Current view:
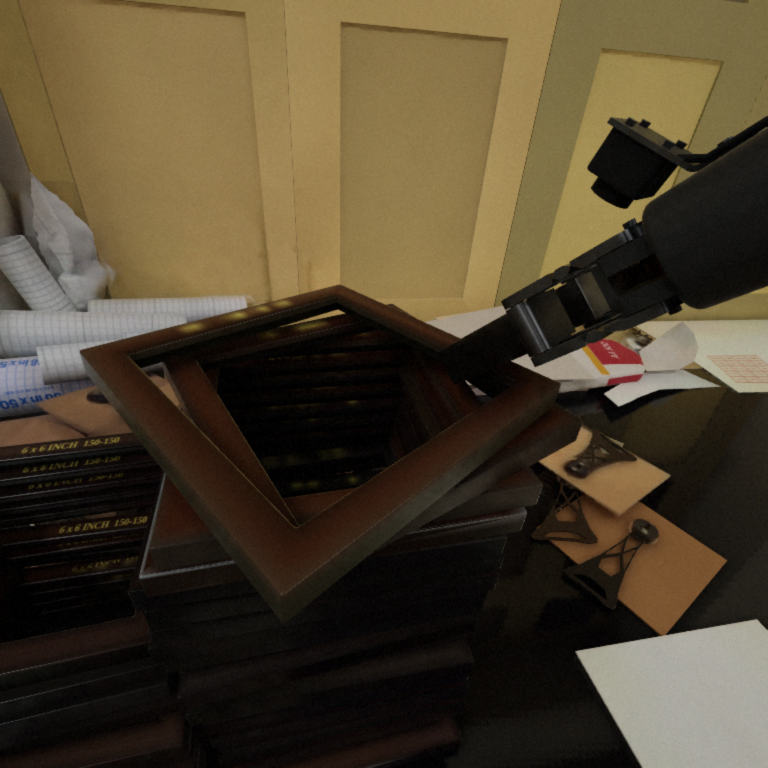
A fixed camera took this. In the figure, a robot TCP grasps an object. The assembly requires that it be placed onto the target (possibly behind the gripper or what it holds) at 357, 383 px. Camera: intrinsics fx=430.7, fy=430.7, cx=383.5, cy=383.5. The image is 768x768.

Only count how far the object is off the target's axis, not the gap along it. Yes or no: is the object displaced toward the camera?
Yes
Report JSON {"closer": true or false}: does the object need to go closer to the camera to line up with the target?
{"closer": false}
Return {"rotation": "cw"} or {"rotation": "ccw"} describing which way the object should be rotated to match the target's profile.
{"rotation": "cw"}
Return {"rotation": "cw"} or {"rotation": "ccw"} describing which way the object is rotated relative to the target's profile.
{"rotation": "ccw"}
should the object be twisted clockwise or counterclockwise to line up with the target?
clockwise
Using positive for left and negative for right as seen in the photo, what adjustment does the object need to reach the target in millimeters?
-18.7 mm
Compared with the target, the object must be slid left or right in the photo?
Right
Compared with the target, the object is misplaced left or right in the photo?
Left
